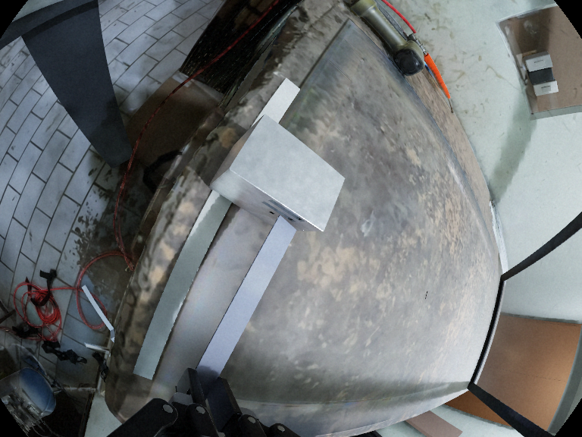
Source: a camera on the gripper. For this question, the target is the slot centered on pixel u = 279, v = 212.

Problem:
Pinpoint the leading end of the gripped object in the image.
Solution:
(288, 222)
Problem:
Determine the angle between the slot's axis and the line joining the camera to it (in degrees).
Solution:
74
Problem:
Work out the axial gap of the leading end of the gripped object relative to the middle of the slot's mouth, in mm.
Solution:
2.7
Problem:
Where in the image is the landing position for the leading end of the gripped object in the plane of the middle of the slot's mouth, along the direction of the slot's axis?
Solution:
(289, 219)
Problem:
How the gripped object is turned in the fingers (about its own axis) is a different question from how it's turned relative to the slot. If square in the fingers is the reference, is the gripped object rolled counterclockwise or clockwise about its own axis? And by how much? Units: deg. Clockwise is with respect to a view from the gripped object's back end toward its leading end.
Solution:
11 degrees clockwise
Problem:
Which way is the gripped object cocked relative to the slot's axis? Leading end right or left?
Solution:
Right
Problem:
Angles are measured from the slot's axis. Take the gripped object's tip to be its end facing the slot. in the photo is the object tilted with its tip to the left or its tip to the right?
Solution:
right
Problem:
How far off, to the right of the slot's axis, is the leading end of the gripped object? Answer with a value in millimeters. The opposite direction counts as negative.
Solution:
9.1
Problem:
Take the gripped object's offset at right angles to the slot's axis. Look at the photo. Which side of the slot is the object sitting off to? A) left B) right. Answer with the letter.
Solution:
B
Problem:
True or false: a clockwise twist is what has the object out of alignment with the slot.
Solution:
True
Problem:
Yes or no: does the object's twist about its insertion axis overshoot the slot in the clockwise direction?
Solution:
Yes
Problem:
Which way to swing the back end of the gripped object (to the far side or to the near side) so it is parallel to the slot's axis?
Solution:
Far side
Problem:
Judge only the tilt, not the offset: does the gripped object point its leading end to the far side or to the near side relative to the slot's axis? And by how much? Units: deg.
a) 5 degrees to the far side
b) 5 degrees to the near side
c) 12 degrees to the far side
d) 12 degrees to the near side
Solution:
a
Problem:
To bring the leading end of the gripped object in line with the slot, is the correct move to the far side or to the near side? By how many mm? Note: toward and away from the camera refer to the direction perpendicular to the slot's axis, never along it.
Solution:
Hard to tell from this view: probably between 10.0 mm to the near side and 1.0 mm to the far side. I'd look again from closer, or from another side.
